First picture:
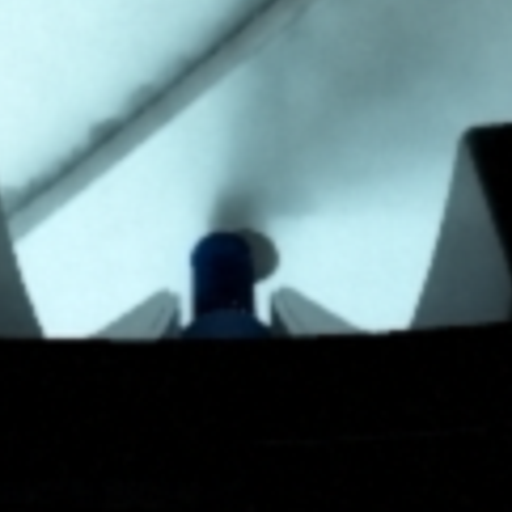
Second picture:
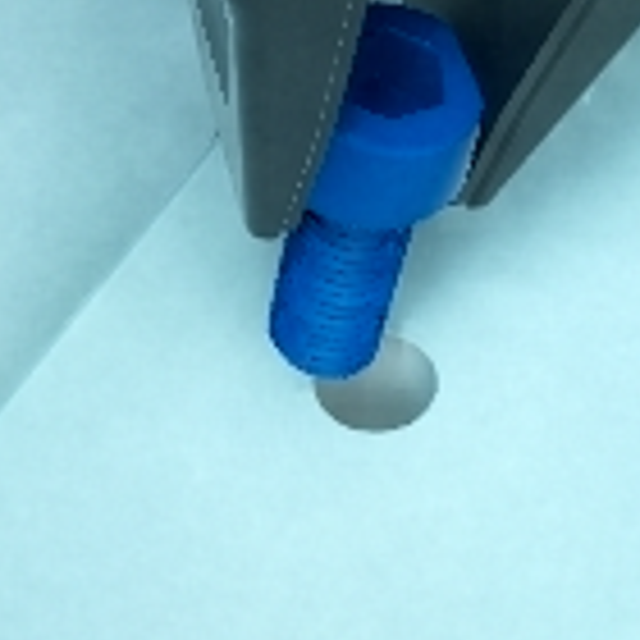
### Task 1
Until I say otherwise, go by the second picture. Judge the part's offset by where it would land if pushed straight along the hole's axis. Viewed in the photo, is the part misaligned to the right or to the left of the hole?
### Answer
Left

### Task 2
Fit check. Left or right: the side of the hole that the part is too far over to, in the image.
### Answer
Left

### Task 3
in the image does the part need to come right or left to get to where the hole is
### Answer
right

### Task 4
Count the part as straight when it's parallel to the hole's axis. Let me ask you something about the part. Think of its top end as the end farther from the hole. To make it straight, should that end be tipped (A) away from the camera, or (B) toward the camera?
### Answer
A

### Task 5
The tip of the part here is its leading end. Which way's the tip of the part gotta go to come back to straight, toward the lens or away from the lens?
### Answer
Toward

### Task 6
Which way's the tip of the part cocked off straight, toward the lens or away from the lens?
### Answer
Away

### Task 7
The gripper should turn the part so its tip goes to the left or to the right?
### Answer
So the tip goes to the right.

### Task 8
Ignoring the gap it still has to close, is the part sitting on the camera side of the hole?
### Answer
No

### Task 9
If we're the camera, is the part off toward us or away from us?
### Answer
away from us
